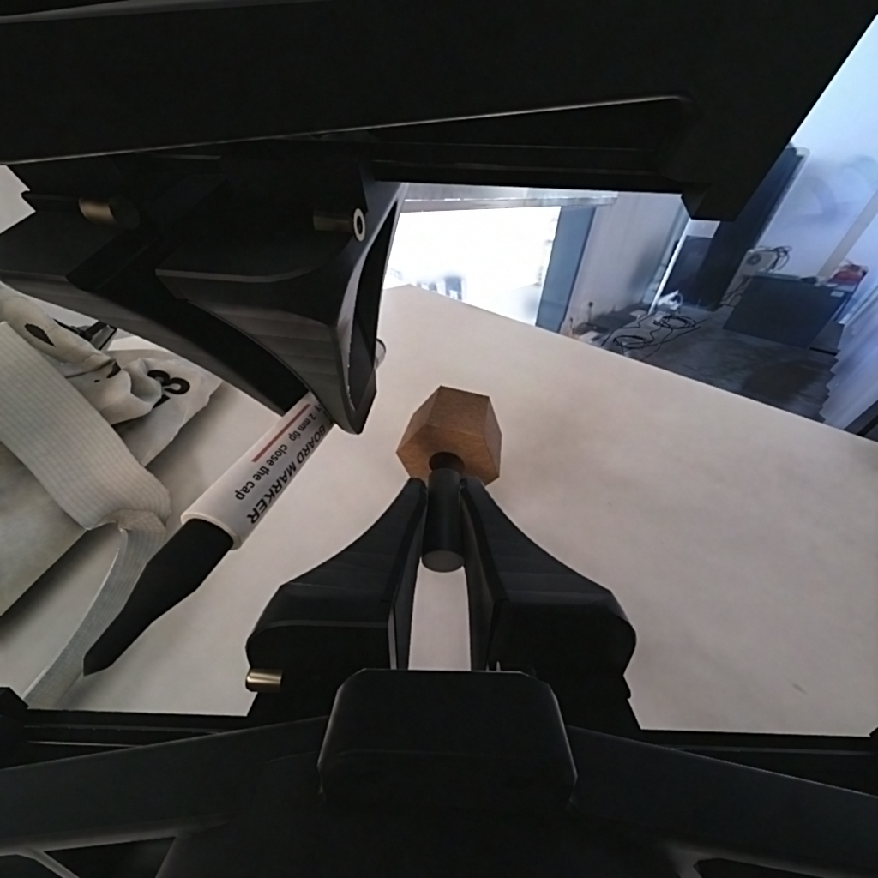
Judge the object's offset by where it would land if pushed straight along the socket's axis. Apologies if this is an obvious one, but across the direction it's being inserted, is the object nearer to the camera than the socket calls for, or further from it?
nearer
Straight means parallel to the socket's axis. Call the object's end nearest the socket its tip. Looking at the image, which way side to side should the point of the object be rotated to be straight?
Right
